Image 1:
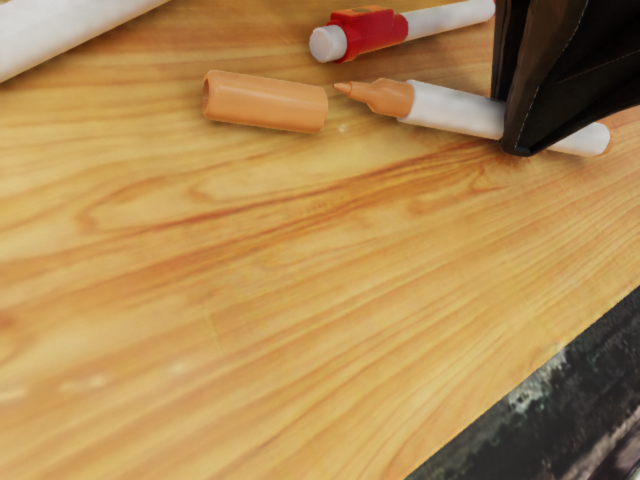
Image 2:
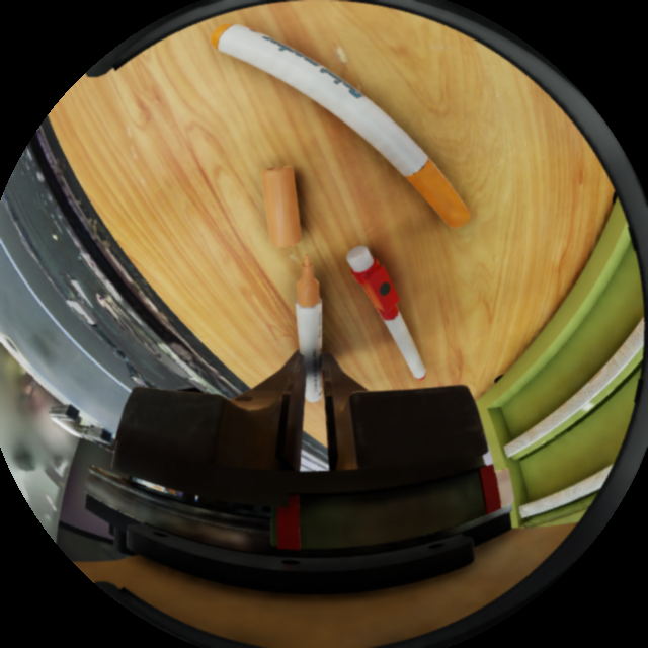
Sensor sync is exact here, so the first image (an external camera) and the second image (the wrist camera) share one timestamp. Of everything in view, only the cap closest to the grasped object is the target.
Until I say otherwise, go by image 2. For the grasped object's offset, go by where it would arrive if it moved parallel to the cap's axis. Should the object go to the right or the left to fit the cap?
It should go to the left.

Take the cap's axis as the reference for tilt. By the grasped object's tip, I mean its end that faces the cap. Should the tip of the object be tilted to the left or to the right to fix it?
The tip should be tilted to the left.

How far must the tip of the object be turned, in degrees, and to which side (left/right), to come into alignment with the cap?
3.7 degrees, left

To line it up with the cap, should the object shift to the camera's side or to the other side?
the other side
